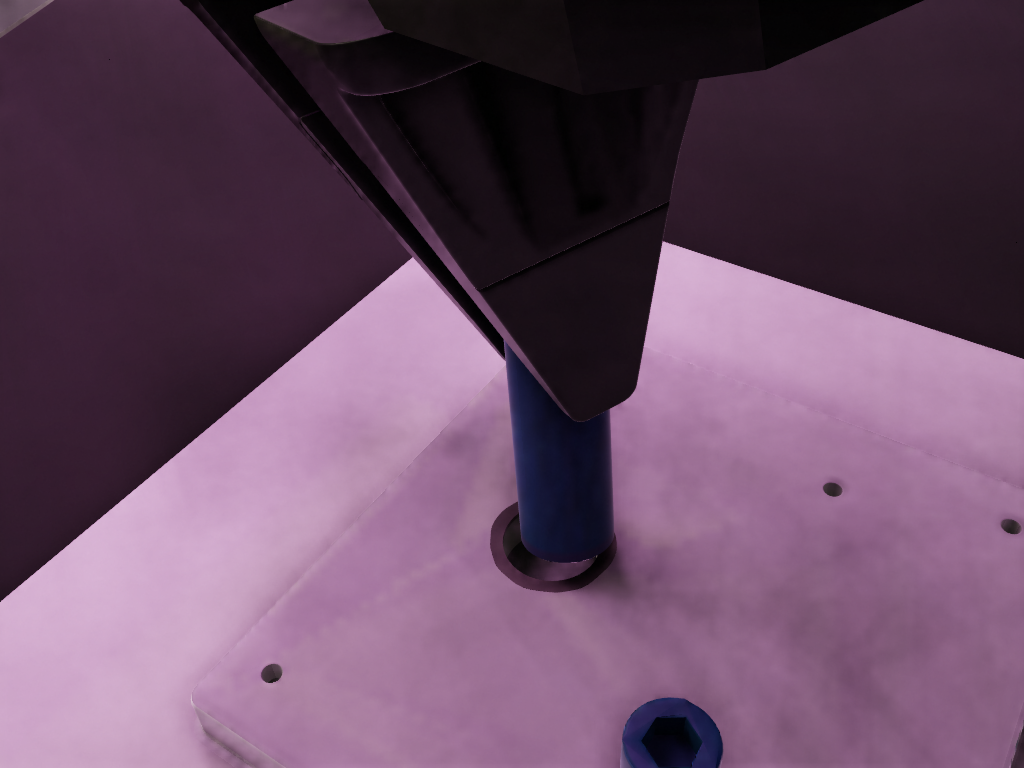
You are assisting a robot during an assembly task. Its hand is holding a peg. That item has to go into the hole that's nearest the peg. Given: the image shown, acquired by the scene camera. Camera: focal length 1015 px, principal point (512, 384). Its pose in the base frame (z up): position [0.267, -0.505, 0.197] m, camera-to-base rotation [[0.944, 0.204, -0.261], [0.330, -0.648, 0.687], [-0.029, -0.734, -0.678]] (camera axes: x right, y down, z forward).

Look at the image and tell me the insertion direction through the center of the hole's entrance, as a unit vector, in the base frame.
[0.00, 0.00, -1.00]
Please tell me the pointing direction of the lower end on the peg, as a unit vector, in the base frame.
[0.13, -0.22, -0.97]
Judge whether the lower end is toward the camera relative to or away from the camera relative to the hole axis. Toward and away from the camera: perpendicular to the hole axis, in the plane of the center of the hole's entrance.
Toward
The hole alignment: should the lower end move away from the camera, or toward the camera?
Away
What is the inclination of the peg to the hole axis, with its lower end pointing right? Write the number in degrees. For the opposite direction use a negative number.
3
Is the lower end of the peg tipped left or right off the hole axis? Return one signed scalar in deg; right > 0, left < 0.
3
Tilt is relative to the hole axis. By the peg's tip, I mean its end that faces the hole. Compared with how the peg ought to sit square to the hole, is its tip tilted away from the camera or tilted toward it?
Toward it
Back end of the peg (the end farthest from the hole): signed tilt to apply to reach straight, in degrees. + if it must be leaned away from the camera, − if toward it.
-14°
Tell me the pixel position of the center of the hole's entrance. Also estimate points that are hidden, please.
(551, 540)
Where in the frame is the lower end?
(567, 535)
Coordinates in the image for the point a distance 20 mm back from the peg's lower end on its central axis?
(561, 436)
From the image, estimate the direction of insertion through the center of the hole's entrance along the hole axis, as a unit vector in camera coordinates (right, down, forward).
[0.03, 0.73, 0.68]
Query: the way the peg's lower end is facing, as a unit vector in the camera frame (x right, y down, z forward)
[0.08, 0.88, 0.47]
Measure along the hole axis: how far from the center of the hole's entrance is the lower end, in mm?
2.6 mm
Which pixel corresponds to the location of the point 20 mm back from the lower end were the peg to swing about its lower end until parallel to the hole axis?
(568, 455)
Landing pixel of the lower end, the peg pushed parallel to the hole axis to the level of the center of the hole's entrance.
(567, 545)
